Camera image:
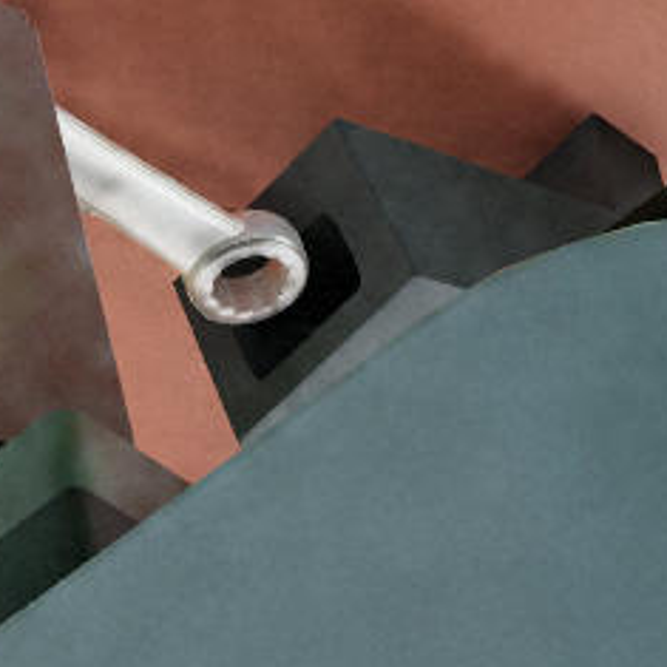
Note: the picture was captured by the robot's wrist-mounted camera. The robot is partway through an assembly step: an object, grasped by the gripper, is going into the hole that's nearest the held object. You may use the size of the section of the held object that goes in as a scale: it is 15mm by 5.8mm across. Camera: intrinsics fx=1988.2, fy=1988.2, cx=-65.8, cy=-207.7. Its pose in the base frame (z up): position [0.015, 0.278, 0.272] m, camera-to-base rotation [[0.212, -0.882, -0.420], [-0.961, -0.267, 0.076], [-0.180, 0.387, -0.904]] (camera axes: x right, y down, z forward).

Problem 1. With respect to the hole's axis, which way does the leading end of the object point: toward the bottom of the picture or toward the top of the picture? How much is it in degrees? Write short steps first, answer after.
Leading end at [284, 292]
30 mm back along its center line: [117, 187]
If it were straight, that would be at [99, 243]
The difference has a component of 58.5 px toward the top of the picture
At about 8.83 px/mm, that's 58.5 / 8.83 = 6.6 mm
Its tail end leans asin(6.6 / 30) = 13° that way, so its leading end points toward the bottom of the picture
Answer: 13° down
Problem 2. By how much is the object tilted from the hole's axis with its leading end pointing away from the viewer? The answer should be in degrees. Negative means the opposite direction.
0
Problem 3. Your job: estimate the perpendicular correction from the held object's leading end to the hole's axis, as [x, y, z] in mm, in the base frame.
[-0.2, 0.0, 0.2]
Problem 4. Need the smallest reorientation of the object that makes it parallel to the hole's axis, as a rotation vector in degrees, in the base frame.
[6, -7, 8]
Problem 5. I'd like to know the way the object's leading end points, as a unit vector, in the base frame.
[-0.50, -0.80, -0.34]
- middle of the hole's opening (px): [292, 296]
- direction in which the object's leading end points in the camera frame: [0.72, 0.52, 0.46]
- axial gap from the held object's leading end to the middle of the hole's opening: 1.5 mm
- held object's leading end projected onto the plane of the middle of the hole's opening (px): [292, 294]
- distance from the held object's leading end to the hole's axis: 0.2 mm
